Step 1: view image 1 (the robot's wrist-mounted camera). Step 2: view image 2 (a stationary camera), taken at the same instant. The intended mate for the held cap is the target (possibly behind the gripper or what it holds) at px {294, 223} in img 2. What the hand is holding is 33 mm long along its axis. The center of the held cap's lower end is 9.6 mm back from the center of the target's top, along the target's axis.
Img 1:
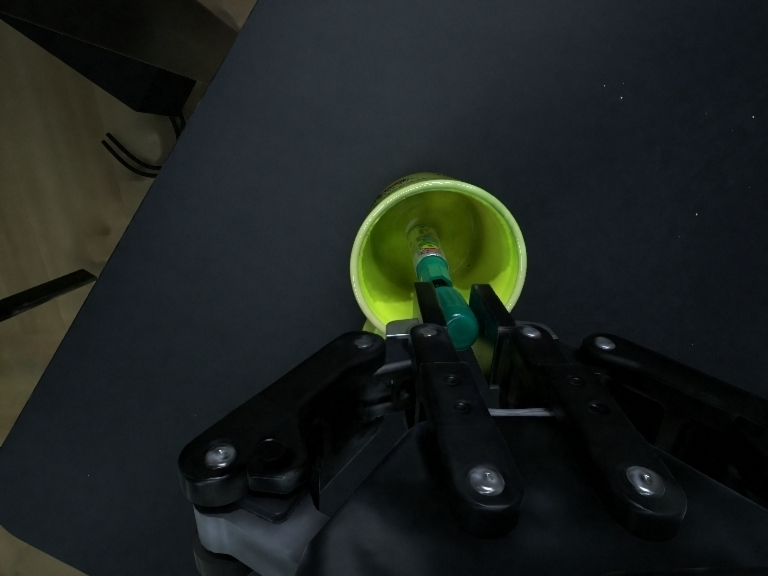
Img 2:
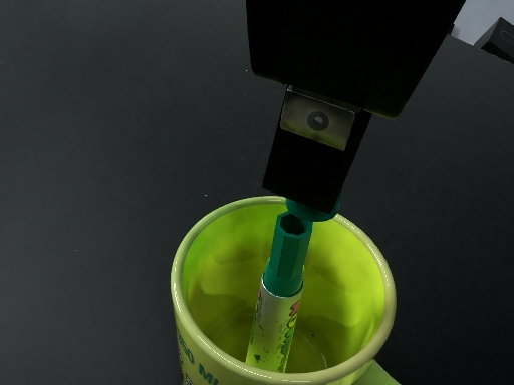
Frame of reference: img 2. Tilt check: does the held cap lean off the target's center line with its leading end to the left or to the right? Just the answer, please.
right
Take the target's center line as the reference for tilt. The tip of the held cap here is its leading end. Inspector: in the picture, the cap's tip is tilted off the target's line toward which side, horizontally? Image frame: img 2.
Right
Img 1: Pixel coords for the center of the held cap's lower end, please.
(443, 307)
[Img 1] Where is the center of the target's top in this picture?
(438, 289)
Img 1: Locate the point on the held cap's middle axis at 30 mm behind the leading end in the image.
(457, 330)
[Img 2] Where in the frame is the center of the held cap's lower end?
(312, 204)
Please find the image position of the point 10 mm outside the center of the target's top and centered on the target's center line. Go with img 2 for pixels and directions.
(298, 202)
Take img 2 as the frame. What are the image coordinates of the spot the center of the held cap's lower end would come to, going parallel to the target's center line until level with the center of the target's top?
(307, 224)
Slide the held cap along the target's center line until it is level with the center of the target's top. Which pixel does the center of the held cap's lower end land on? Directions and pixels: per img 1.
(441, 299)
